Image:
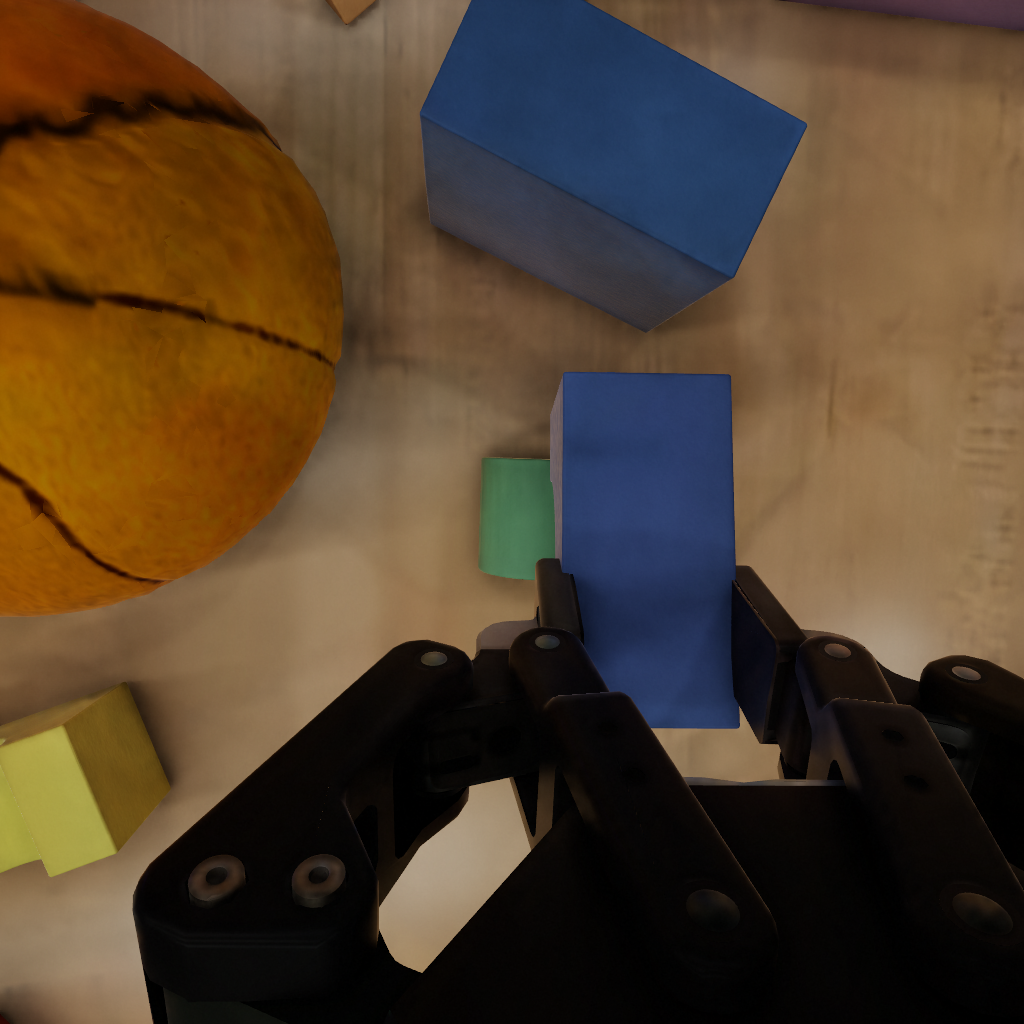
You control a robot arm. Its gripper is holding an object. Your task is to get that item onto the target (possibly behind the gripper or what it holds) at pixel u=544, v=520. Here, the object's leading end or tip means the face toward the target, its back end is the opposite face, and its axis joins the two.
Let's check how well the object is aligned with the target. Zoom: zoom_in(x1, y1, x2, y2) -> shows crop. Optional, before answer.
zoom_in(350, 320, 750, 720)
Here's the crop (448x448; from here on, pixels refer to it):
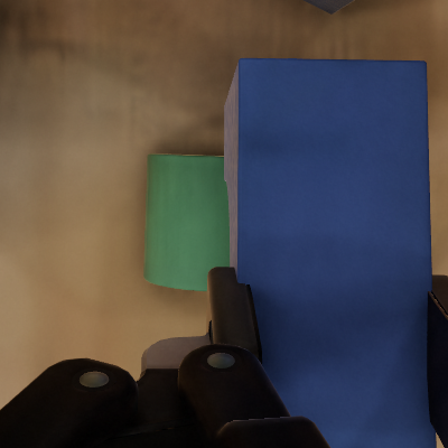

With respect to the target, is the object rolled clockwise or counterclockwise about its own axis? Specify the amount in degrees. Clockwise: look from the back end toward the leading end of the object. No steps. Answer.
0°

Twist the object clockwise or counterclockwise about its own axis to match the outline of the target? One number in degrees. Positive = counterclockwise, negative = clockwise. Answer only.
0

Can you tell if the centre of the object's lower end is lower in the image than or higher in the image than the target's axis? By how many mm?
Lower, 7 mm

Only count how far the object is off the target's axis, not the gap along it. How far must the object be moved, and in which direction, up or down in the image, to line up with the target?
7 mm up

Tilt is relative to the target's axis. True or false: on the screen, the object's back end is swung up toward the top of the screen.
True

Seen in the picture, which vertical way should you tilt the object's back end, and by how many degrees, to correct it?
Down, 11°

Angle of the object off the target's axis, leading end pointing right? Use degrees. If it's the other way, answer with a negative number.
3
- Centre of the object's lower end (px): [301, 263]
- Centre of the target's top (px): [217, 224]
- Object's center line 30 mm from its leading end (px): [327, 255]
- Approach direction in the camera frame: [-0.07, -0.08, 0.99]
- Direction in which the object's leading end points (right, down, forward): [-0.03, 0.11, 0.99]
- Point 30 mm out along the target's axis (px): [233, 236]
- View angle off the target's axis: 9°

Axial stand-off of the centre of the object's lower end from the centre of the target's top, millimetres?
Hard to tell when looking along the axis: about 11 to 34 mm. A look from the side would settle it.
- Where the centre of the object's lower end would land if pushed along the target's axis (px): [280, 249]
